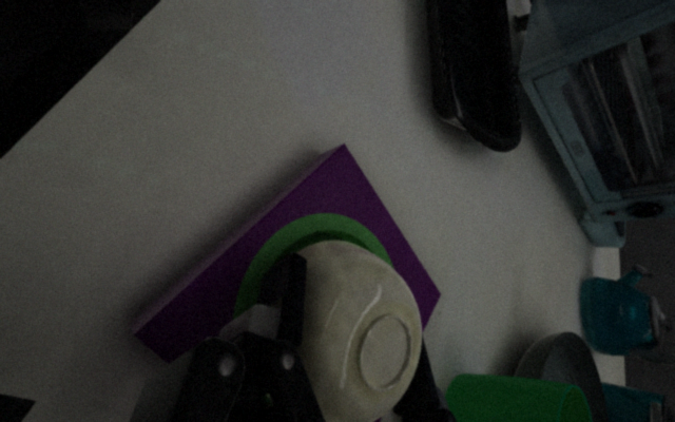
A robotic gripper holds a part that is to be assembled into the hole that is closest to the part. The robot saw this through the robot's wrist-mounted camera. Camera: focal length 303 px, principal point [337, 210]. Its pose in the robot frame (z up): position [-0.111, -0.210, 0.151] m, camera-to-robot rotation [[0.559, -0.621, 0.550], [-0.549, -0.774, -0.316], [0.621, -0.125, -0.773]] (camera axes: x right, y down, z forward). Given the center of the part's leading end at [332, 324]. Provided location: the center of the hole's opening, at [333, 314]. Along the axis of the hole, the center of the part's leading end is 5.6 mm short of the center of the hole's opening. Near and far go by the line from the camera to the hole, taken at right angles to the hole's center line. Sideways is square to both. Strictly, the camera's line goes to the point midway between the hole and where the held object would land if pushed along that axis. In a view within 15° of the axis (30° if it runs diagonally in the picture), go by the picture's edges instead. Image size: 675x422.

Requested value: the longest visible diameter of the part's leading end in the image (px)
180

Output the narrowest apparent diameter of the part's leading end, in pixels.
136

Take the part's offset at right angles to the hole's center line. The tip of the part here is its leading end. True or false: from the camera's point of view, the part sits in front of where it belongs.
True

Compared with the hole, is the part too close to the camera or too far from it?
Too close

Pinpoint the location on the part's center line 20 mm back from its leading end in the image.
[359, 337]

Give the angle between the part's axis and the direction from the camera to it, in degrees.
39

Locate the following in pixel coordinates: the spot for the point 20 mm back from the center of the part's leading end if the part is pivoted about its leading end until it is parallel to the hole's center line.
[360, 332]

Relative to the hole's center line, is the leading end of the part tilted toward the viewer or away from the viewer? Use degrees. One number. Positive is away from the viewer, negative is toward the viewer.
+1

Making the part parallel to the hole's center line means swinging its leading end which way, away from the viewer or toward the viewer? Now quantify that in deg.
1° toward

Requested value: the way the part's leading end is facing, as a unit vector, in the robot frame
[0.10, 0.04, -0.99]

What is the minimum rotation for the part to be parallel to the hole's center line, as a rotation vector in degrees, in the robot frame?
[-2, 6, 0]

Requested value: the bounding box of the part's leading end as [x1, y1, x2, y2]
[250, 240, 391, 416]

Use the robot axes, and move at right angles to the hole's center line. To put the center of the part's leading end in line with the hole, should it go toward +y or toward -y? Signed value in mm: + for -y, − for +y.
+1.4

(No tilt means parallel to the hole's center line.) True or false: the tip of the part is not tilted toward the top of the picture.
False

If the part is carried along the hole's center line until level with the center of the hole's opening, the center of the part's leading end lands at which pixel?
[325, 322]

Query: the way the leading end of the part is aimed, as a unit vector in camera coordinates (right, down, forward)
[-0.59, 0.03, 0.81]

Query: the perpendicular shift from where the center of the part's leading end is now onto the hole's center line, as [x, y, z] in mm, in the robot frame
[6.2, -1.4, 0.0]

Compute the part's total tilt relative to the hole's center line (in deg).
6
